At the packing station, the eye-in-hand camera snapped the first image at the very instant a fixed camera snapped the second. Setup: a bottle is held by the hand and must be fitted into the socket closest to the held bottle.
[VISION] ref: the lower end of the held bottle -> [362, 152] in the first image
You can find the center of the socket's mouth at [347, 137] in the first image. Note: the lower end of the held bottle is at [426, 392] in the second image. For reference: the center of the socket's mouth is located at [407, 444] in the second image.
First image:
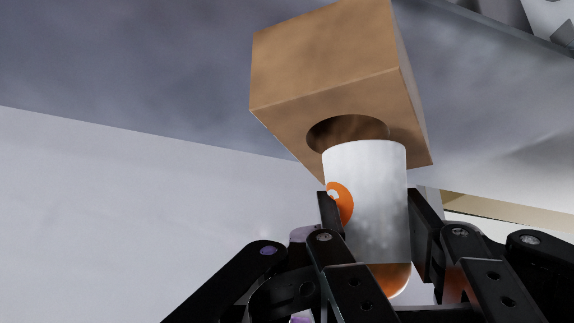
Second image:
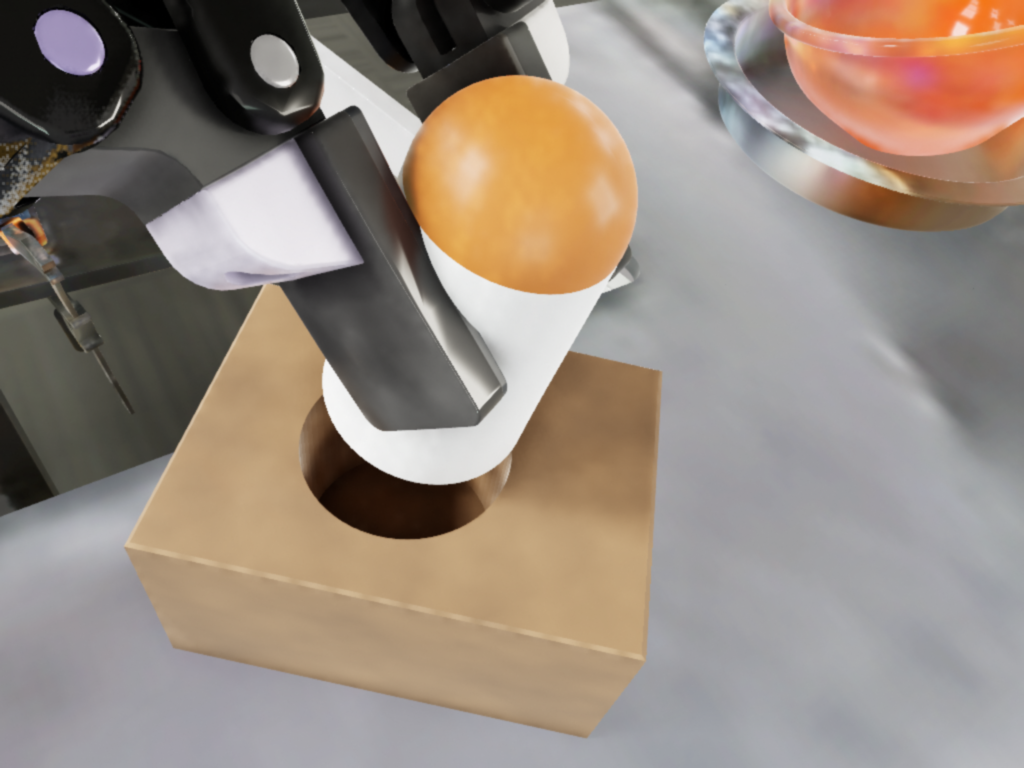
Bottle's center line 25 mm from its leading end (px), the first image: [368, 210]
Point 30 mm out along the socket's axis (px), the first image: [352, 202]
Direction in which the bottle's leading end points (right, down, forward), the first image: [-0.03, -0.96, 0.27]
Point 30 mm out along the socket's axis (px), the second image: [417, 325]
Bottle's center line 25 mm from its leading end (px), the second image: [469, 302]
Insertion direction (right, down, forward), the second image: [-0.14, 0.62, 0.77]
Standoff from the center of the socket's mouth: 8 mm
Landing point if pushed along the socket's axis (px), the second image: [423, 419]
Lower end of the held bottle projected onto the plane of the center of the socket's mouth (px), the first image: [361, 136]
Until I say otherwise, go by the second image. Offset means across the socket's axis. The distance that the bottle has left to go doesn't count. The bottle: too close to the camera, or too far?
Too far
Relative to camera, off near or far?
Far
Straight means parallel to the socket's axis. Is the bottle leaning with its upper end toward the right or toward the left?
Its upper end is leaning toward the right.
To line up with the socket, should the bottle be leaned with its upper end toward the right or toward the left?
Its upper end should be leaned toward the left.
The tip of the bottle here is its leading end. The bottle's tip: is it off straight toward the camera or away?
Away, by 5°.
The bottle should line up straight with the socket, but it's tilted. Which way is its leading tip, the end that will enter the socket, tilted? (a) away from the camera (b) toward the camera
a
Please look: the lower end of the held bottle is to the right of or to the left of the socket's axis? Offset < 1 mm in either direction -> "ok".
Right
